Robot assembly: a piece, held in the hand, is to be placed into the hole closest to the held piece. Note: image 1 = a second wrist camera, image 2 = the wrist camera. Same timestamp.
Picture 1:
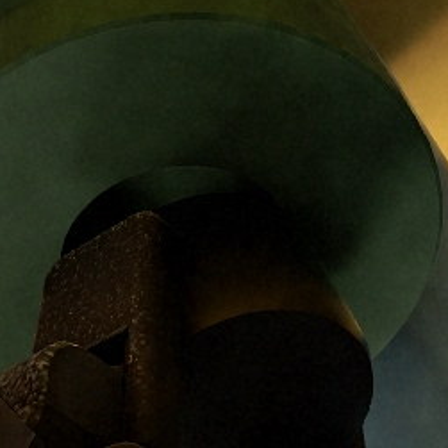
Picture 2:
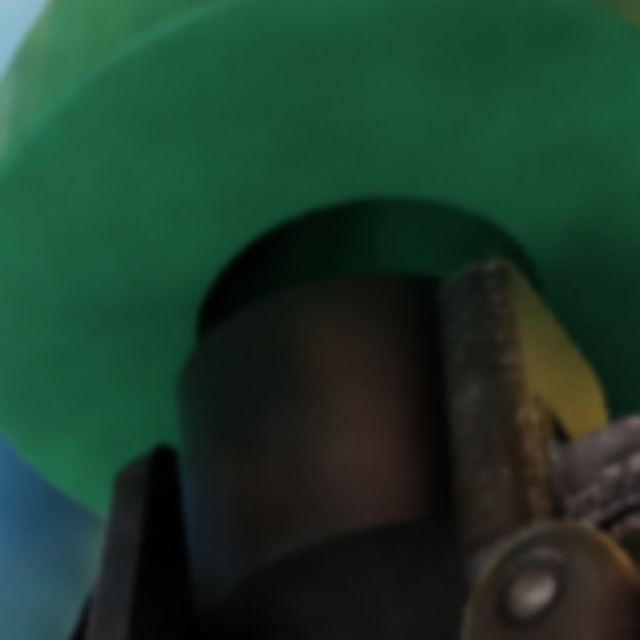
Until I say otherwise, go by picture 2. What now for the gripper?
Swing the piece's tail end 3.3° left and 7.6° closer to the camera, pivoting on its leading end. Shift the piece 4 mm right and 3 mm closer to the camera. Then guide it straight in.
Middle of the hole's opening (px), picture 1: [179, 263]
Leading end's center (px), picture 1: [204, 291]
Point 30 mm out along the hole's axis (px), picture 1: [202, 409]
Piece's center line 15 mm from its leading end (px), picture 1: [229, 352]
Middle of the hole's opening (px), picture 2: [371, 333]
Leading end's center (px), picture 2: [344, 383]
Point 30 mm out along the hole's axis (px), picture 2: [411, 564]
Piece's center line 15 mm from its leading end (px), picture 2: [370, 503]
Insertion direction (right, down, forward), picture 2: [-0.12, -0.74, 0.66]
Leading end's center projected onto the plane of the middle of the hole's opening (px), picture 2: [340, 358]
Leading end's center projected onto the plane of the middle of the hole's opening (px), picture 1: [201, 275]
